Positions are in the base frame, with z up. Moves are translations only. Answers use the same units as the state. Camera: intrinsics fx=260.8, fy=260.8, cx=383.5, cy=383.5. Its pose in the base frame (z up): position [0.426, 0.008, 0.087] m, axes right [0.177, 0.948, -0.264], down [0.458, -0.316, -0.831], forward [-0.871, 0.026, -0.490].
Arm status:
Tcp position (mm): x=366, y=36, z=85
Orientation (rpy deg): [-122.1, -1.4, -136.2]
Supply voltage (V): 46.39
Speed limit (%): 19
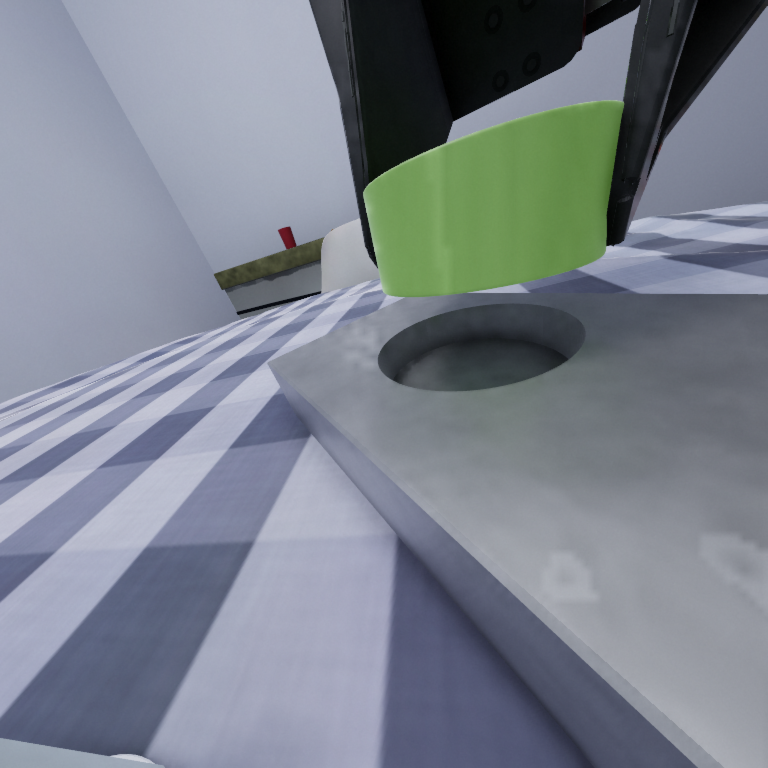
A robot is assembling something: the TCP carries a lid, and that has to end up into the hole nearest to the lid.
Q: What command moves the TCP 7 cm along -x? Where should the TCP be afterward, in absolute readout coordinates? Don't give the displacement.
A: x=296, y=36, z=85
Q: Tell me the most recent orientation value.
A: [-122.1, -1.4, -136.2]
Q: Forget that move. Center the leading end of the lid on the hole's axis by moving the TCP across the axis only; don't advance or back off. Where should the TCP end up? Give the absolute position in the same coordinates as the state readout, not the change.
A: x=366, y=31, z=85
